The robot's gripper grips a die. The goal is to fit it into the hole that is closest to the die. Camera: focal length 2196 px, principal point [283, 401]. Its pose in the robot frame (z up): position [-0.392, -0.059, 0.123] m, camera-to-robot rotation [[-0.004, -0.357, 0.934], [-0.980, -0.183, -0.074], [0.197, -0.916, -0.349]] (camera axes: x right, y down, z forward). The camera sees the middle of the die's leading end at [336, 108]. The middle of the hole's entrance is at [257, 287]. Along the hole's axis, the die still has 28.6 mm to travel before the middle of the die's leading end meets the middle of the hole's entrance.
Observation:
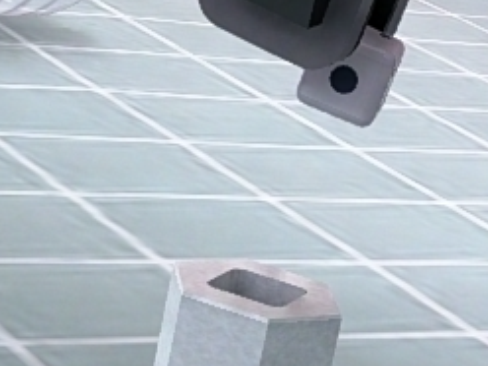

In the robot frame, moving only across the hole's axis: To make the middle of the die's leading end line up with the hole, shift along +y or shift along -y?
+y
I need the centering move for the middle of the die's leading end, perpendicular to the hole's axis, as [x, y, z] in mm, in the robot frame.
[3.4, 5.4, 0.0]
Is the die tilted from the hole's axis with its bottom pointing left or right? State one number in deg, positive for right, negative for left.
-9
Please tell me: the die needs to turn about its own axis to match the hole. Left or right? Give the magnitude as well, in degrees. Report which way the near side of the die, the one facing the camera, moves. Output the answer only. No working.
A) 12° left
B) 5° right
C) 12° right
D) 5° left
A
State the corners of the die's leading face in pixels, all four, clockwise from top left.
[306, 83], [380, 114], [367, 133], [290, 101]
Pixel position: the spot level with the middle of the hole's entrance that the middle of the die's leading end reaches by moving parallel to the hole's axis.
[294, 302]
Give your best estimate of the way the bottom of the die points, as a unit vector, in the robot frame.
[0.07, 0.15, -0.99]
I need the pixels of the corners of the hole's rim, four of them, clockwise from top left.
[202, 284], [235, 266], [311, 290], [279, 309]
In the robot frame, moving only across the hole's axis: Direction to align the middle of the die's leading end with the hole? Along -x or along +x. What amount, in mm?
+x, 3.4 mm
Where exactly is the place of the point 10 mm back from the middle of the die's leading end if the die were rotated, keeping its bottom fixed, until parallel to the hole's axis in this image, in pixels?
[351, 37]
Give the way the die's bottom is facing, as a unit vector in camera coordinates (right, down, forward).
[-0.34, 0.85, 0.40]
